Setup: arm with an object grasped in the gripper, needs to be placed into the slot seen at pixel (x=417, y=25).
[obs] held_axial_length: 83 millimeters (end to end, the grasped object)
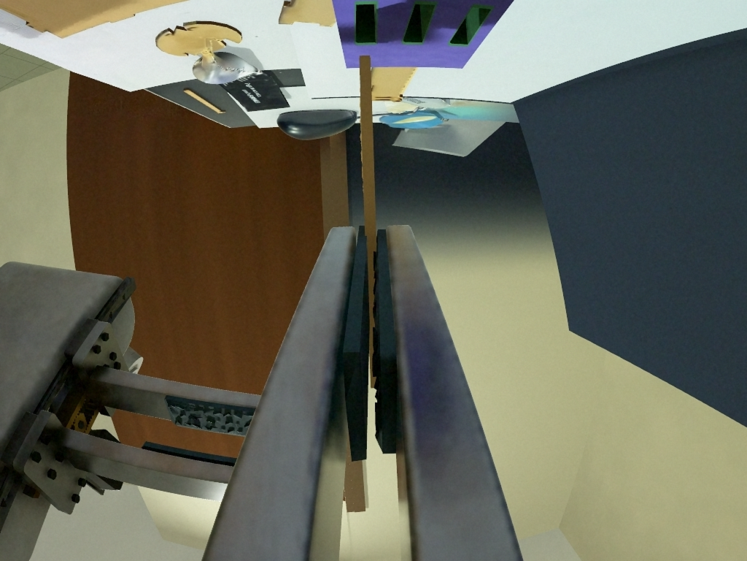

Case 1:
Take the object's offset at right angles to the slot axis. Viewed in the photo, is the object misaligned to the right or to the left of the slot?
Left

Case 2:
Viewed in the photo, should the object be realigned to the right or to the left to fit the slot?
Right

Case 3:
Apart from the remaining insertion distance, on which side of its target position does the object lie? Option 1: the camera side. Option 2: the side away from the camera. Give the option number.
2
